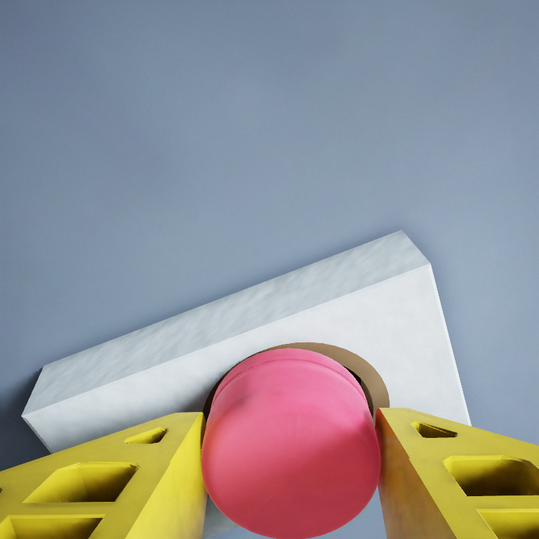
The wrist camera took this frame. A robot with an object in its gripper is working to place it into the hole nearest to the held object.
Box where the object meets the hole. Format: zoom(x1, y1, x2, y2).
zoom(140, 240, 430, 530)
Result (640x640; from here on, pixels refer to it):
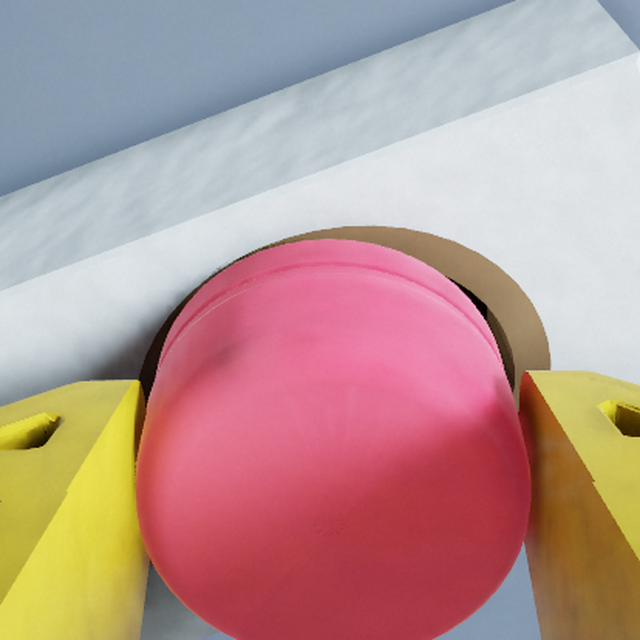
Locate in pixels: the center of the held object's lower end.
(329, 391)
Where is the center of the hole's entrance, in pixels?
(346, 400)
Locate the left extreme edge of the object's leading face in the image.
(161, 416)
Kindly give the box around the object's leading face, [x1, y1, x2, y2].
[157, 237, 502, 530]
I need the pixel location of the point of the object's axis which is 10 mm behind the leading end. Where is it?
(331, 464)
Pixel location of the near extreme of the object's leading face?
(300, 238)
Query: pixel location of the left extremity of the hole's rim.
(177, 435)
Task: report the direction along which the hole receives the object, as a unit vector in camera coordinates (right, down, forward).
[-0.10, -0.45, 0.89]
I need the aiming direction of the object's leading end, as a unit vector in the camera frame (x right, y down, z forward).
[0.02, -0.34, 0.94]
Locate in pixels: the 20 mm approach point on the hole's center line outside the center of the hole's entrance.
(384, 579)
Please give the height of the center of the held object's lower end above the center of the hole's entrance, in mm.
2.8
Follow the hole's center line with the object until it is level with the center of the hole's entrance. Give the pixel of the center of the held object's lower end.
(325, 370)
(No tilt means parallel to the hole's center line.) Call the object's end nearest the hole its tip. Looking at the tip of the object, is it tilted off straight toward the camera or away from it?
Away
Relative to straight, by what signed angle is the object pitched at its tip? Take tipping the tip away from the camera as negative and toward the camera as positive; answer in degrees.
-8.2°
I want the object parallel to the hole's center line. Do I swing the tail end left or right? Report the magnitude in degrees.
5.9° right
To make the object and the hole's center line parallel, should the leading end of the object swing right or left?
Left
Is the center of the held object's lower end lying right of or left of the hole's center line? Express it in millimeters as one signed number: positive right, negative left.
-1.3
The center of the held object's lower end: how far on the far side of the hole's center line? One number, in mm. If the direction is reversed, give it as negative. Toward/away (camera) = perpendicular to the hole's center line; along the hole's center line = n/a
-4.1
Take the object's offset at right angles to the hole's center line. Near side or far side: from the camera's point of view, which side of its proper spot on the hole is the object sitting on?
Near side
